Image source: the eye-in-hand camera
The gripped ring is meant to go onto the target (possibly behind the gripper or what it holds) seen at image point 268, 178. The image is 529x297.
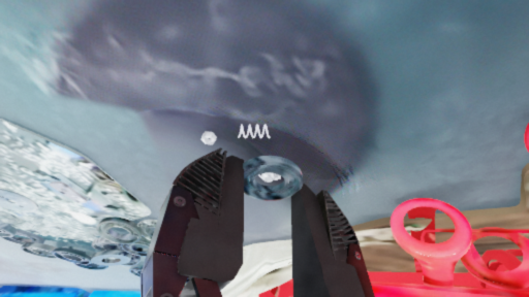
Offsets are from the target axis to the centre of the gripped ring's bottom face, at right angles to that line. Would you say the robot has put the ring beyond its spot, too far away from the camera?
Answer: No
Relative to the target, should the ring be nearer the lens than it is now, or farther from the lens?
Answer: Farther
